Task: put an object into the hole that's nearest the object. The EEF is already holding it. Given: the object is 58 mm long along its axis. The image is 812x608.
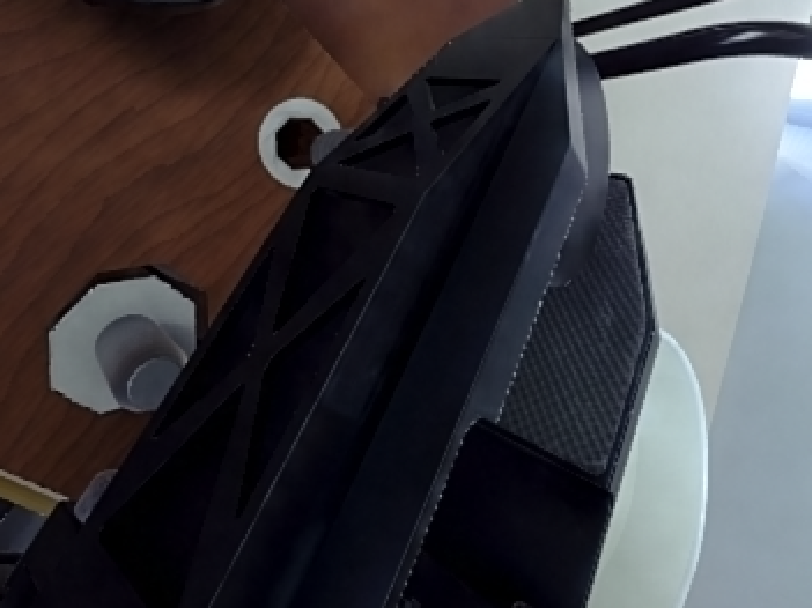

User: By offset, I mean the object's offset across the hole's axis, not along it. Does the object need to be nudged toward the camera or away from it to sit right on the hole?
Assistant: Toward it
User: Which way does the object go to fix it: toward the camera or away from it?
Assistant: Toward the camera, 2.3 mm.
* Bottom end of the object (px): x=322, y=151
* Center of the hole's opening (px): x=303, y=143
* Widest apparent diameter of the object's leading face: 37 px
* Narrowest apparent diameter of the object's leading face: 29 px
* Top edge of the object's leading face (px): x=321, y=132
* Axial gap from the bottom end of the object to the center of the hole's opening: 3.9 mm
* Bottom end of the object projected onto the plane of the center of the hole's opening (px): x=314, y=152
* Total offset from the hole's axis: 3.3 mm
